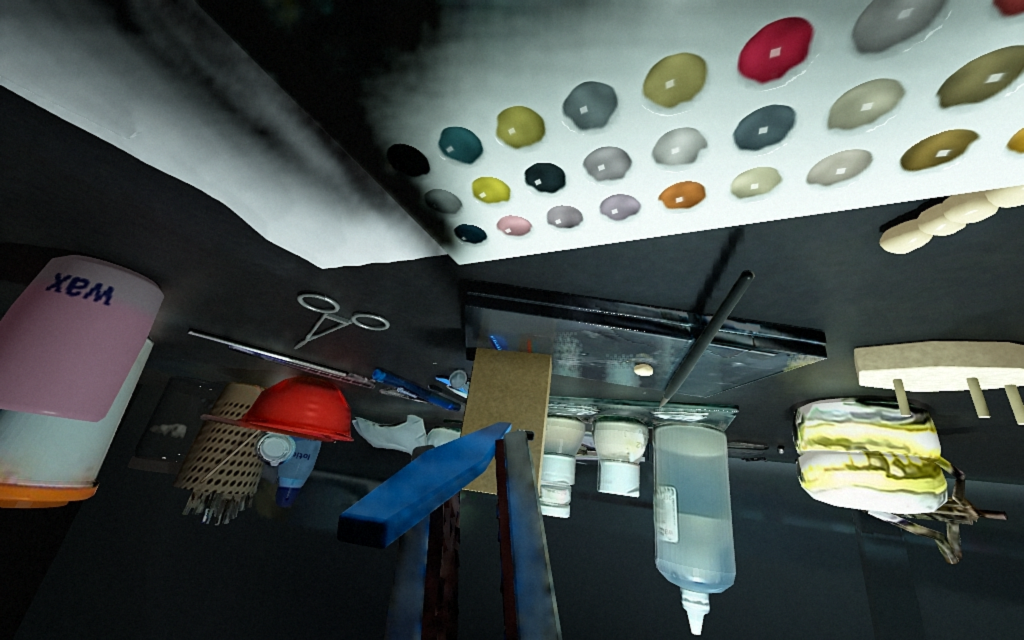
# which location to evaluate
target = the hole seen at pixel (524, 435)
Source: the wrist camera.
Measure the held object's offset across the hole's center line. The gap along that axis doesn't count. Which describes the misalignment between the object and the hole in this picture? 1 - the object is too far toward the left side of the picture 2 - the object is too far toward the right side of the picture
1

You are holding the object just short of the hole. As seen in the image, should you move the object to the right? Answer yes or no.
Yes

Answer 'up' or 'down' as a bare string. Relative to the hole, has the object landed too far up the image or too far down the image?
up

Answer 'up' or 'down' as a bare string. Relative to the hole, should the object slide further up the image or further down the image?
down

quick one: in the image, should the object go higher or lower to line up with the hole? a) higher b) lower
b

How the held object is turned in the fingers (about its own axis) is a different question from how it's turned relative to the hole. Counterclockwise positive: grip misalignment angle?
-11°

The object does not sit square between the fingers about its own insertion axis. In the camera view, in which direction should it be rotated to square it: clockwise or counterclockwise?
Counterclockwise

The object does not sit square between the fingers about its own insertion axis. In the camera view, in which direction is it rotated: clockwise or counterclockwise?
Clockwise

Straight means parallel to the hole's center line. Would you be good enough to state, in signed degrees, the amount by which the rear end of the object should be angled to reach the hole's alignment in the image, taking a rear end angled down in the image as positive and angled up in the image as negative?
-12°

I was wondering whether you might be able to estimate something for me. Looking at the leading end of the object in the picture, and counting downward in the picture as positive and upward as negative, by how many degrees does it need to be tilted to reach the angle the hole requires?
+12°

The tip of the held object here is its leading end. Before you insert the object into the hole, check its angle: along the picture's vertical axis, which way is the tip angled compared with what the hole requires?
Up
